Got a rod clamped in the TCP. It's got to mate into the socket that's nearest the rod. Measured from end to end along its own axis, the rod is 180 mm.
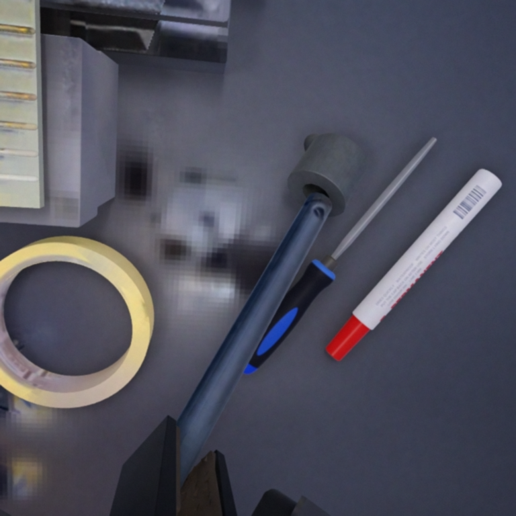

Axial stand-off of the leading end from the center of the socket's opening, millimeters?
1.1 mm
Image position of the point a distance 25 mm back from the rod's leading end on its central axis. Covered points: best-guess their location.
(301, 235)
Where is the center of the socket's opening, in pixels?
(315, 194)
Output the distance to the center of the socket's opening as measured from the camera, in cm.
27.4 cm
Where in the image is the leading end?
(319, 202)
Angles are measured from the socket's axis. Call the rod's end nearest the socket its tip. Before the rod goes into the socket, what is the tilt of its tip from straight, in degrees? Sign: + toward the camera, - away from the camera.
-7°
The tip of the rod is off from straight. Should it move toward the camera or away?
toward
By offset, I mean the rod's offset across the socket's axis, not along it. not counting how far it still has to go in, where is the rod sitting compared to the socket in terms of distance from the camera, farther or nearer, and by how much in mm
farther, 2.7 mm
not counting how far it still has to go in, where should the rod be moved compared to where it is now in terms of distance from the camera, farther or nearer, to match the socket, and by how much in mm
nearer, 2.7 mm
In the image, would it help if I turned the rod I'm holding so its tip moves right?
Yes
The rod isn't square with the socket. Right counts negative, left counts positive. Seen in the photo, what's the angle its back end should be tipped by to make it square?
2°
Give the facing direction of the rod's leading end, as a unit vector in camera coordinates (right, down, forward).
[0.44, -0.72, 0.54]
